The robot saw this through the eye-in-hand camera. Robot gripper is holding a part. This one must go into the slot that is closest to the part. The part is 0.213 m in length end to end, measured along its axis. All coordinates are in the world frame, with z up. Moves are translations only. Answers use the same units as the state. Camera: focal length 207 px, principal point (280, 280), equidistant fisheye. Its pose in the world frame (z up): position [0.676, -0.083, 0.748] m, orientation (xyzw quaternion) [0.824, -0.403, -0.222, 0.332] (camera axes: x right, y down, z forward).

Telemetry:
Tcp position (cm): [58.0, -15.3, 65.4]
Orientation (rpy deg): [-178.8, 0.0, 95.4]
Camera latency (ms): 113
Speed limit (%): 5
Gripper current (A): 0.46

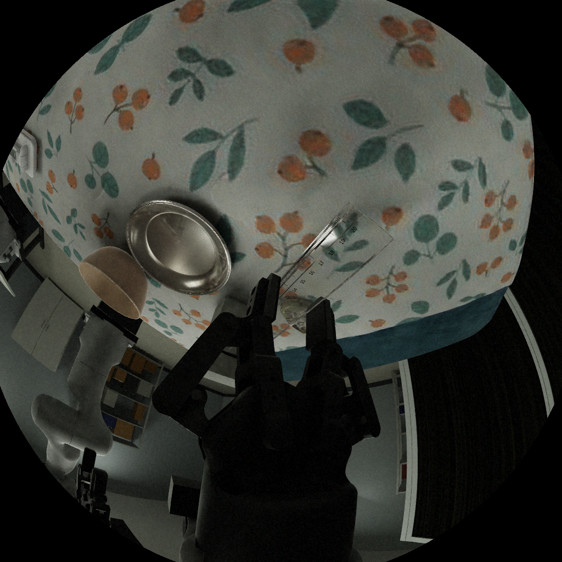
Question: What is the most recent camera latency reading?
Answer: 113 ms
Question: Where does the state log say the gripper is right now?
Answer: [58.0, -15.3, 65.4]
